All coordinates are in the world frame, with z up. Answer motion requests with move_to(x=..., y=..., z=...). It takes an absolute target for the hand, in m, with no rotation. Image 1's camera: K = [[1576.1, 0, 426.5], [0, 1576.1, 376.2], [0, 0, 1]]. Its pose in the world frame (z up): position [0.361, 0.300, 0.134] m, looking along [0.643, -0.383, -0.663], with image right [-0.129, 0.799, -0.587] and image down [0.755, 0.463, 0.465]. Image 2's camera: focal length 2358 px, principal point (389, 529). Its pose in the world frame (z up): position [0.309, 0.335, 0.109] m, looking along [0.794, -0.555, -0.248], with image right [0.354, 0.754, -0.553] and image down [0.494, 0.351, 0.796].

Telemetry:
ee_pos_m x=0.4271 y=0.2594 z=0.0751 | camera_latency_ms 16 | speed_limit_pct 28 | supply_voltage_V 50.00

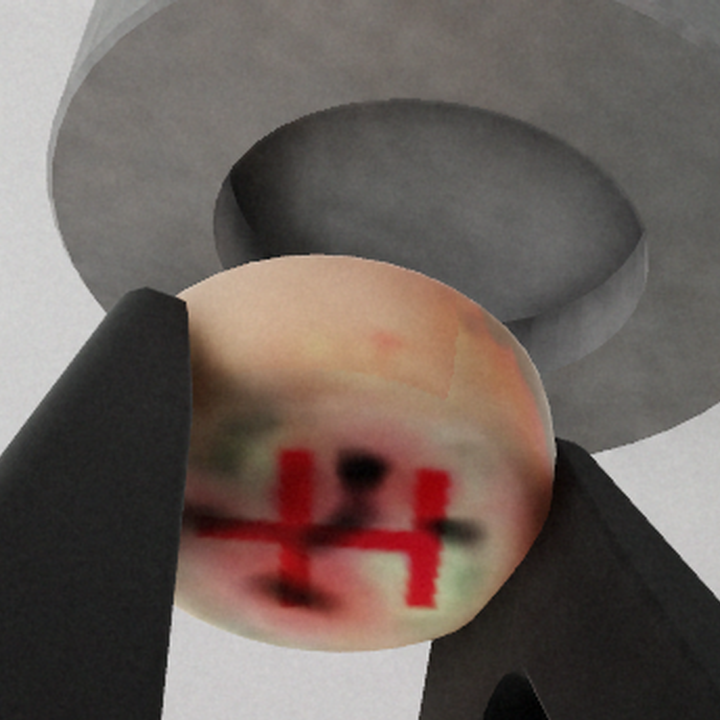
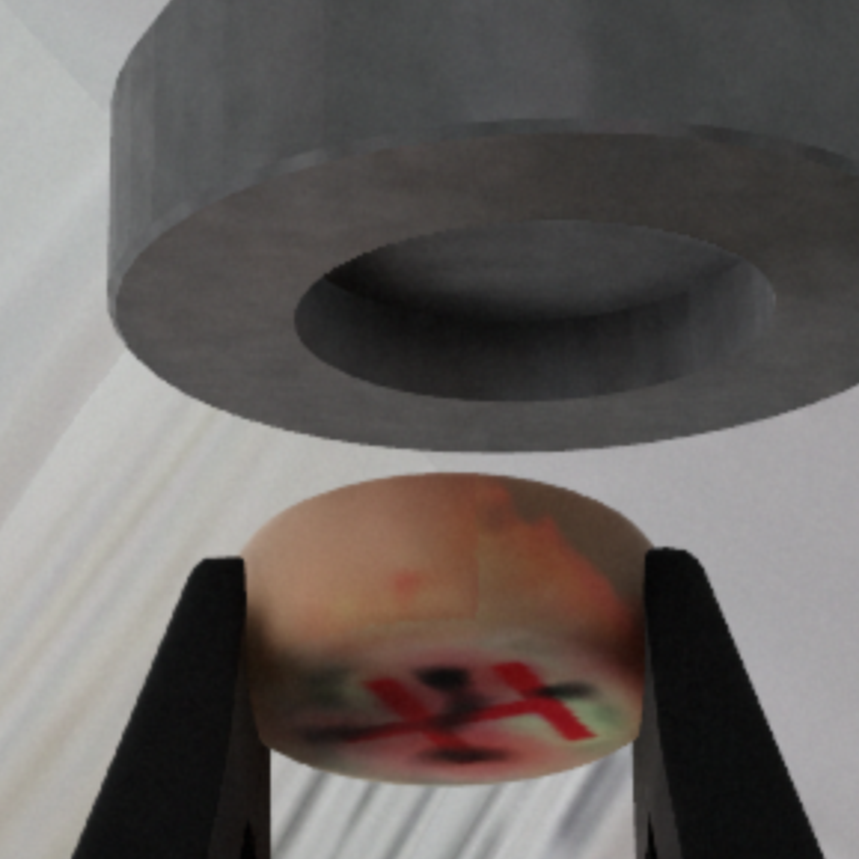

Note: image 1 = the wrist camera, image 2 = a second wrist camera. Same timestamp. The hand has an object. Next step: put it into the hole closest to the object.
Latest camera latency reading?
16 ms
